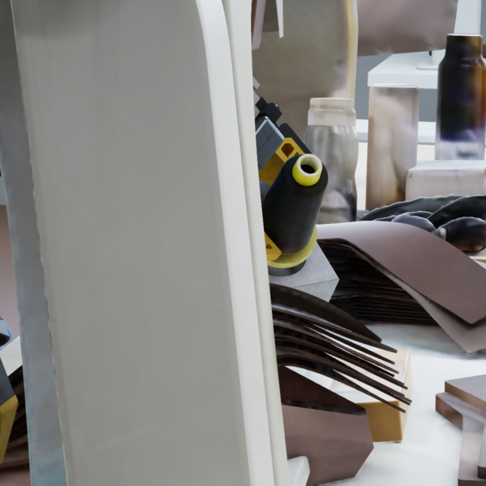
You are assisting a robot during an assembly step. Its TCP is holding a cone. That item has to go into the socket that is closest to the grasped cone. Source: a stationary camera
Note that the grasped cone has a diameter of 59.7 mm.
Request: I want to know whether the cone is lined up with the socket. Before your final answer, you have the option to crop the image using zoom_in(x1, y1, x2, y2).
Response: zoom_in(150, 70, 420, 340)
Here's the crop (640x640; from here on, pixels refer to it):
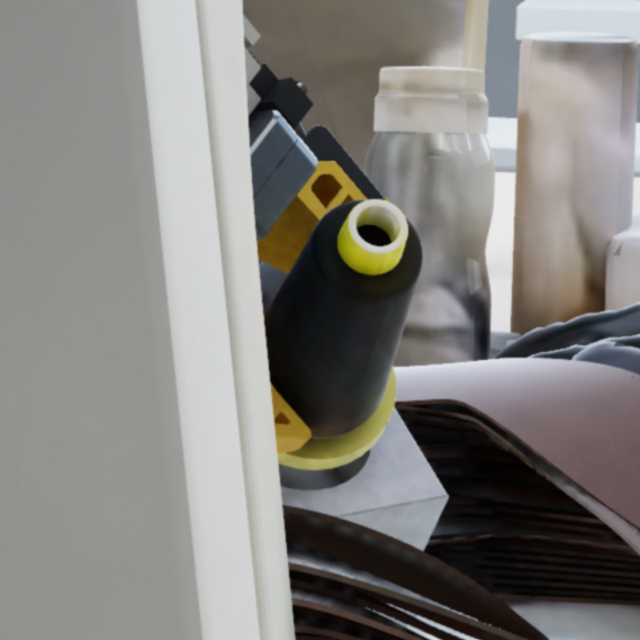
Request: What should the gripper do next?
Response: Tilt the cone's tail end 20 degrees farther from the camera, pivoting on its leading end. Move the cone 1.6 mm left and 2.2 mm closer to the camera. Then guide it straight in.
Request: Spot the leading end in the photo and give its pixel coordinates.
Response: (307, 390)
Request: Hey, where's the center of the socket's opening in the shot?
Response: (288, 424)
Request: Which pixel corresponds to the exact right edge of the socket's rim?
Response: (368, 458)
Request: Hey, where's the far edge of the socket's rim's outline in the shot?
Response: (311, 369)
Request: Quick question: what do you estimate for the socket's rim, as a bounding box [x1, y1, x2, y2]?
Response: [204, 359, 370, 489]
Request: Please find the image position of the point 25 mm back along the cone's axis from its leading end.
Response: (320, 360)
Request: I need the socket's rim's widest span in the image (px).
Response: 174
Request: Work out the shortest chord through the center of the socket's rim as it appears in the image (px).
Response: 120
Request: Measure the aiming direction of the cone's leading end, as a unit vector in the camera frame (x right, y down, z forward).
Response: [-0.16, 0.41, 0.90]
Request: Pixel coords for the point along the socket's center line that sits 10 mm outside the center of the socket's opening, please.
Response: (296, 405)
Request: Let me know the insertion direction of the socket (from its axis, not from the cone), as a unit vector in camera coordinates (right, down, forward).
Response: [-0.27, 0.66, 0.70]
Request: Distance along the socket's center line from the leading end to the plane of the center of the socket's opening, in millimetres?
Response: 16.2 mm
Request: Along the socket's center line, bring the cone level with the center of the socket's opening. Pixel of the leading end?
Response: (293, 421)
